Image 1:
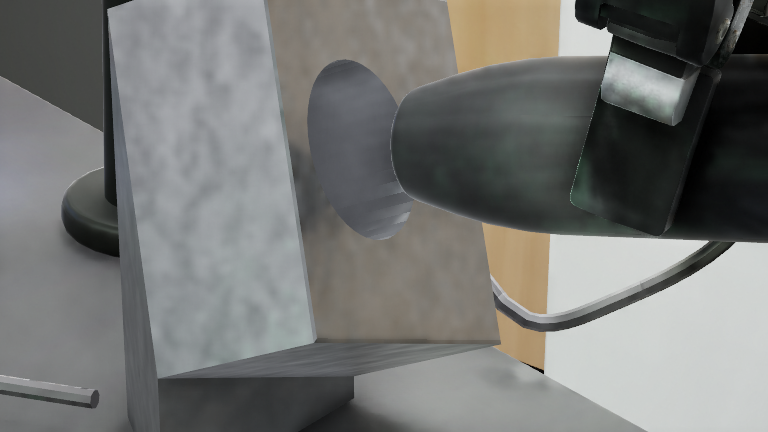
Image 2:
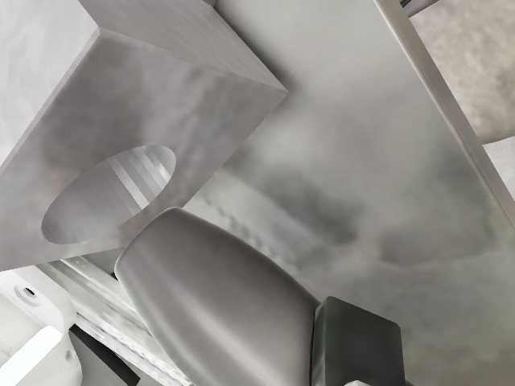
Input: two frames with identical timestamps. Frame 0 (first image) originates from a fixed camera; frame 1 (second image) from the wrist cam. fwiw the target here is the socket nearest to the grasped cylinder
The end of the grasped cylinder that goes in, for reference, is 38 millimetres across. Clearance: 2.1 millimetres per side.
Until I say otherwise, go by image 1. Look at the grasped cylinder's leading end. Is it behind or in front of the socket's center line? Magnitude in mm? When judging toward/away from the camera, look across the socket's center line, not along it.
In front, 1 mm
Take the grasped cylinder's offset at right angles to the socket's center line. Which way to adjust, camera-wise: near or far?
Far.
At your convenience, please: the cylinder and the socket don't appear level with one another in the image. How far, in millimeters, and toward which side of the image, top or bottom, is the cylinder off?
Toward the bottom, 2 mm
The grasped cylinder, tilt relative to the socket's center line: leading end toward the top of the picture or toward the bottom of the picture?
Up
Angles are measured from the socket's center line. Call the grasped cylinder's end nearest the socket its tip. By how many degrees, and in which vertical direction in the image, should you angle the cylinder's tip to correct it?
14° down
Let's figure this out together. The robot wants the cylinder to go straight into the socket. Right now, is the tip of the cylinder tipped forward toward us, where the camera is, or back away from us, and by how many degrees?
Forward toward us, 2 degrees.
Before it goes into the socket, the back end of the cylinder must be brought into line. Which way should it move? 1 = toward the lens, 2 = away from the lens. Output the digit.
1
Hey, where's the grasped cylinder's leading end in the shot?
(414, 143)
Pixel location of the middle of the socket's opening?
(362, 149)
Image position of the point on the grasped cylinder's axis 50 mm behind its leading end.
(617, 146)
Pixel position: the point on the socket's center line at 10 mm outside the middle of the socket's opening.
(398, 139)
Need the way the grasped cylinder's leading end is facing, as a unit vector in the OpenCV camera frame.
[-0.87, -0.02, 0.49]
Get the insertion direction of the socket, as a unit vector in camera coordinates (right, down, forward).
[-0.81, 0.21, 0.54]
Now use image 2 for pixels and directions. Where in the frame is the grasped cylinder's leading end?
(144, 236)
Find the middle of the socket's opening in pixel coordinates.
(113, 196)
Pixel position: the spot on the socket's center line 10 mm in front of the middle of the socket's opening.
(132, 223)
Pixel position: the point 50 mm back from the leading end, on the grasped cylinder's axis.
(278, 359)
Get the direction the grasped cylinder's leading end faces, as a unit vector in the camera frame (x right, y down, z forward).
[-0.75, -0.66, 0.08]
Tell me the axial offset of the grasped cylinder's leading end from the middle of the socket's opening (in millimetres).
14 mm
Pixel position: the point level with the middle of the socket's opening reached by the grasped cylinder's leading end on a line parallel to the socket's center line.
(116, 198)
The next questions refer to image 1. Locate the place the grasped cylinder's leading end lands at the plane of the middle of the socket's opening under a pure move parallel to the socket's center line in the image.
(362, 158)
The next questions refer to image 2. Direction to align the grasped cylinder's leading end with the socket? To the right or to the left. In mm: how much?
Left, 1 mm
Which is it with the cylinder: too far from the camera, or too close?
Too far from the camera, 2 mm.
